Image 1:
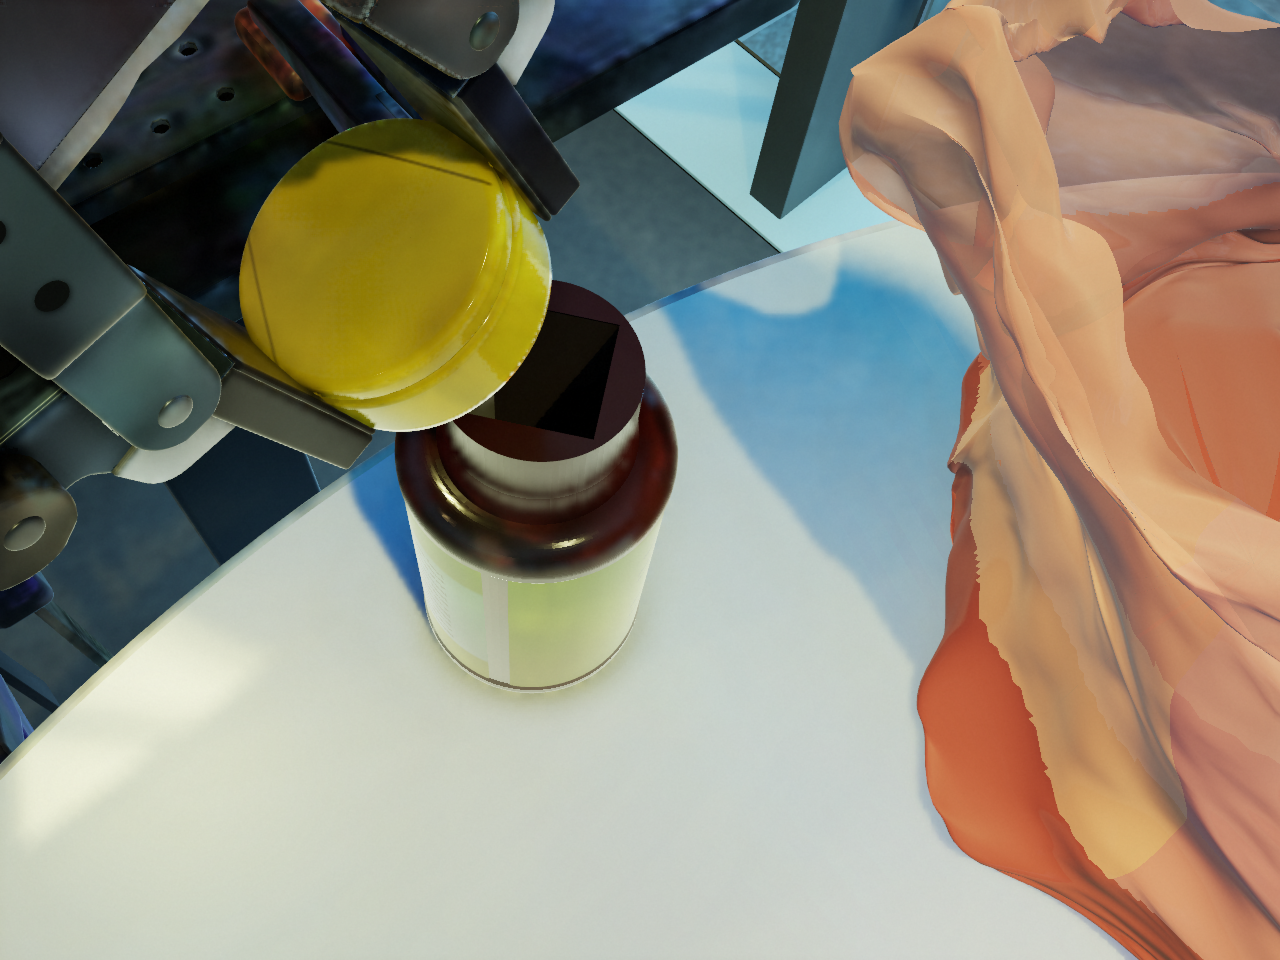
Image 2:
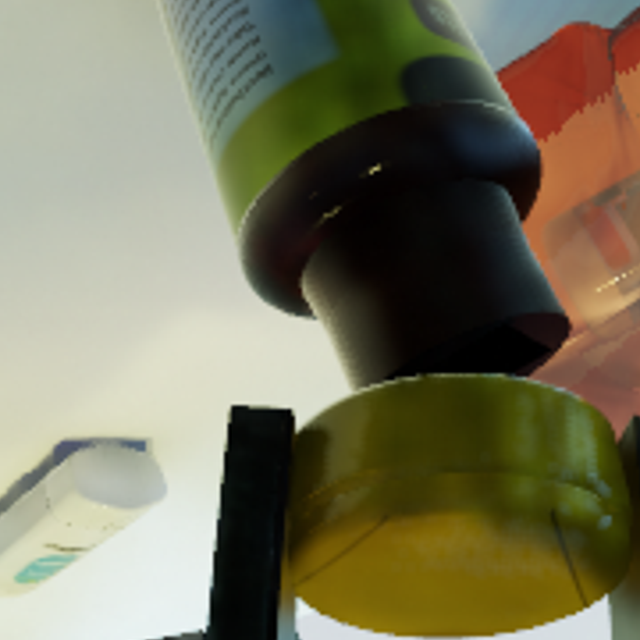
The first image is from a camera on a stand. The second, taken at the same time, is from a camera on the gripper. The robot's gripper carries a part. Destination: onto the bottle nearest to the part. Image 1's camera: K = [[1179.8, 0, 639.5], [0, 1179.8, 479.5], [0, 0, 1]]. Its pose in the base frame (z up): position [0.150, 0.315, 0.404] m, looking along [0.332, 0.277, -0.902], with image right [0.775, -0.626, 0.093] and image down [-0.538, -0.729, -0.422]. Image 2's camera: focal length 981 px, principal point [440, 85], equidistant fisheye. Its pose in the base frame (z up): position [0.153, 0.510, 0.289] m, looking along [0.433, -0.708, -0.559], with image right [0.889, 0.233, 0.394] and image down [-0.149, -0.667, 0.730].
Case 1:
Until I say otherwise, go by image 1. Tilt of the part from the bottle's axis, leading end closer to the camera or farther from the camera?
farther
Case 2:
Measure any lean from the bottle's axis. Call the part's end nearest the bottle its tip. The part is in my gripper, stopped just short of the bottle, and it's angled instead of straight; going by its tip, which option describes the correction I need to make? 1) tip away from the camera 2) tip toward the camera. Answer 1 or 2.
2
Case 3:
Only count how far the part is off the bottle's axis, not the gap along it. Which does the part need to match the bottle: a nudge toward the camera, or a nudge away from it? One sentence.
It needs a nudge toward the camera.
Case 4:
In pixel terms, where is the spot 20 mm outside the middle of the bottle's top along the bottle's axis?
[543, 294]
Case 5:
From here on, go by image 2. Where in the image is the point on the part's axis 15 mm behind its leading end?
[458, 576]
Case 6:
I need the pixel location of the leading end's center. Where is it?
[453, 465]
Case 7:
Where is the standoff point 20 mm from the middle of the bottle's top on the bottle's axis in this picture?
[527, 498]
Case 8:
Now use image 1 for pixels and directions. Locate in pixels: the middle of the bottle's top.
[541, 367]
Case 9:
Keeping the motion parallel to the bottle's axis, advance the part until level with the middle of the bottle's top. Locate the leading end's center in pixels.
[429, 354]
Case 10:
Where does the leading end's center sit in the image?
[422, 298]
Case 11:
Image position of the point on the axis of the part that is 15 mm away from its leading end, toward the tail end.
[366, 251]
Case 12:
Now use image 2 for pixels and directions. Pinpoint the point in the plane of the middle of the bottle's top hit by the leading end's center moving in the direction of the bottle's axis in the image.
[405, 360]
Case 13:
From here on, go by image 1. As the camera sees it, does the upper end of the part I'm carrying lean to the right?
No
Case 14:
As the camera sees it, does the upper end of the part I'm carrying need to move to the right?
Yes
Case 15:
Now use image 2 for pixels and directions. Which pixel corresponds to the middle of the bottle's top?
[467, 374]
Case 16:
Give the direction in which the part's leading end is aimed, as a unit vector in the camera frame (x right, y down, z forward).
[-0.03, -0.62, 0.79]
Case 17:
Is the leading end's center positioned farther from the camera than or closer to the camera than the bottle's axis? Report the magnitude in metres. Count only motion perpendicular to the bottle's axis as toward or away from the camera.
closer, 0.0159 m
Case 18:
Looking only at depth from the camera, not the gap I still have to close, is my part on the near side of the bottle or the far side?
It's on the near side.
